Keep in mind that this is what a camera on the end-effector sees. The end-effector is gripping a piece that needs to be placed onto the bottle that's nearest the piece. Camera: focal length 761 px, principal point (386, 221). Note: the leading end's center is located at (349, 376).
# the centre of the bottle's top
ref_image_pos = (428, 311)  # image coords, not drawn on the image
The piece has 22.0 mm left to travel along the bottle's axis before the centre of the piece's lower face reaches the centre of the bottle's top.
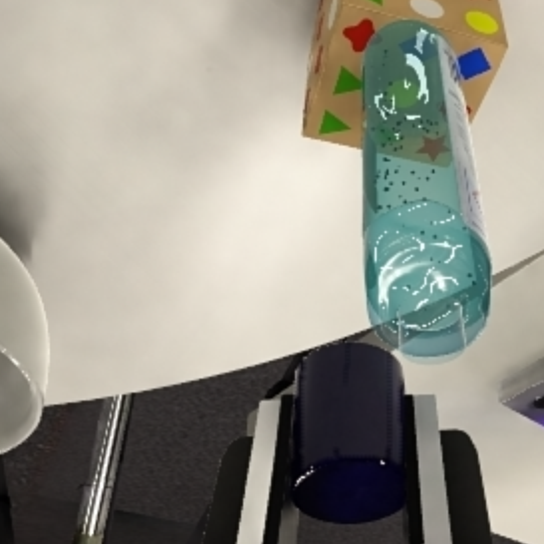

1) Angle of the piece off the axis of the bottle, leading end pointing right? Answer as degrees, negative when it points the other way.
-1.4

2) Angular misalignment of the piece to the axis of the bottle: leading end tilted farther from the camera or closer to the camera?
Farther

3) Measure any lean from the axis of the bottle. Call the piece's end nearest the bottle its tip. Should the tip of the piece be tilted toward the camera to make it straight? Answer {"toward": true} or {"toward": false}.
{"toward": true}
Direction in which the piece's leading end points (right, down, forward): [-0.06, -0.65, 0.76]

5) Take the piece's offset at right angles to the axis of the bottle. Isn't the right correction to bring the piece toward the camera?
No

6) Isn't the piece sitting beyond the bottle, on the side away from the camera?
No
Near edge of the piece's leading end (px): (345, 340)
